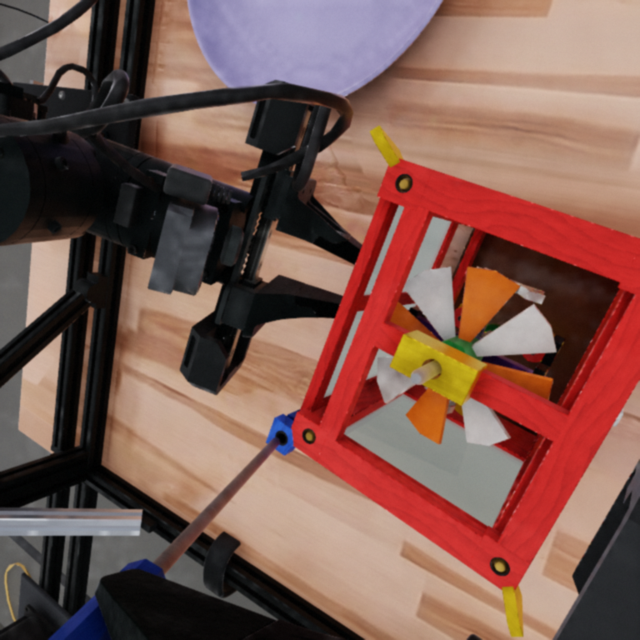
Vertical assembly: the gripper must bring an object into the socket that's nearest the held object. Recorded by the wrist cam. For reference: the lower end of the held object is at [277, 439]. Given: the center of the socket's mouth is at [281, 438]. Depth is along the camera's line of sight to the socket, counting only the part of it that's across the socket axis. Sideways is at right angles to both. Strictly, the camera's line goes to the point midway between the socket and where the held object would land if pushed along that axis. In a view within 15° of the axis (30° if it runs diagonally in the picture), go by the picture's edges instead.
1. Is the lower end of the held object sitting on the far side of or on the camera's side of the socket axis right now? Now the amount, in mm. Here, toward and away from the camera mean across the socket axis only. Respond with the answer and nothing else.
0 mm
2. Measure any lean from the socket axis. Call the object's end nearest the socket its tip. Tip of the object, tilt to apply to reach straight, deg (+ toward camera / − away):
20°
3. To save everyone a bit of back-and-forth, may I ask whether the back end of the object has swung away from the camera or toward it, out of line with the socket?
Toward
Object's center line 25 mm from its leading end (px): [264, 454]
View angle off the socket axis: 39°
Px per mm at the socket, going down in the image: 2.0
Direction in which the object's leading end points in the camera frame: [0.17, -0.03, 0.99]
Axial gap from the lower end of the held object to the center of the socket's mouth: 4 mm
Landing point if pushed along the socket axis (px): [281, 437]
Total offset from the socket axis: 0 mm
